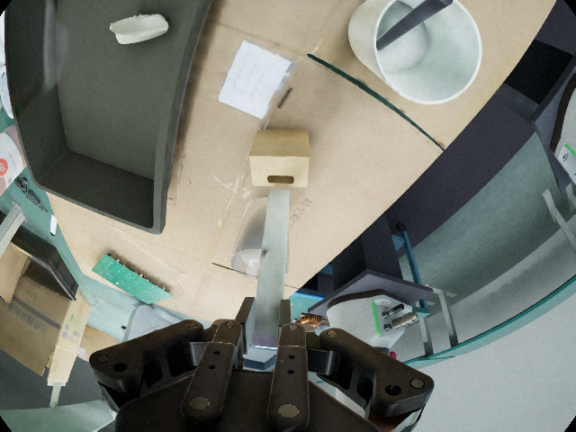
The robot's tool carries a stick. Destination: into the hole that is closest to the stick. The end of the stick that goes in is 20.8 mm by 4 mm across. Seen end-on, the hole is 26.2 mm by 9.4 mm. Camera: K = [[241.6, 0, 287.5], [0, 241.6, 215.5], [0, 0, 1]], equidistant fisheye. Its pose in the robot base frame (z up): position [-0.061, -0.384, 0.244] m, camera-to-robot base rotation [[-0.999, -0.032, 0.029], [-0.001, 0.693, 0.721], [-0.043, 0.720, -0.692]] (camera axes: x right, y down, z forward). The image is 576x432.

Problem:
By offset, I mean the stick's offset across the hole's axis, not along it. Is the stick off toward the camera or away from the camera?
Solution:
away from the camera
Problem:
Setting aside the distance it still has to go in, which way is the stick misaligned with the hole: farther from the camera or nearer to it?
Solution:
Farther
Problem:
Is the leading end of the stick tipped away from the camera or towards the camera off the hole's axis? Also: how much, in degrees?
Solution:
1° towards
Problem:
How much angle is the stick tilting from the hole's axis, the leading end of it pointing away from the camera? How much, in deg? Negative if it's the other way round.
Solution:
-1
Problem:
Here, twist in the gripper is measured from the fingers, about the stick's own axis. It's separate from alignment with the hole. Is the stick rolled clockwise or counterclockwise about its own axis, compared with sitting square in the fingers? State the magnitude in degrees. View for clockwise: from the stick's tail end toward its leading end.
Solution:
7° counterclockwise
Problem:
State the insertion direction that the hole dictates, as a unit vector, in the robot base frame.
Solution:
[0.00, 0.00, -1.00]
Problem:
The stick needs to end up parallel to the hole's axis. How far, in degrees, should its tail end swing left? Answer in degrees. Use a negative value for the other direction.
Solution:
0
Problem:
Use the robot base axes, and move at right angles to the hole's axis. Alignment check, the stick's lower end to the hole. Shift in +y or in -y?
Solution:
-y
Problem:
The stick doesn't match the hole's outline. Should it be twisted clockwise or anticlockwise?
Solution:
clockwise
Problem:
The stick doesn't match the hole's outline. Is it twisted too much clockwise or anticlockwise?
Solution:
anticlockwise
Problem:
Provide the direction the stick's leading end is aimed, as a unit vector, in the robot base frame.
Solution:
[0.00, -0.02, -1.00]
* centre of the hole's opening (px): (280, 179)
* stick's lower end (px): (279, 191)
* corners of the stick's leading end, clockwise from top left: (269, 190), (289, 189), (289, 192), (269, 193)
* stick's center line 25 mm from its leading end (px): (277, 208)
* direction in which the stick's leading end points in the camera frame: [0.05, -0.74, 0.68]
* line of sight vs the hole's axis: 38°
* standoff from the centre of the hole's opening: 1.5 mm
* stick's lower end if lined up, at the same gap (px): (280, 180)
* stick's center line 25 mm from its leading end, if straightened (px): (277, 208)
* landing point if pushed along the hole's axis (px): (279, 190)
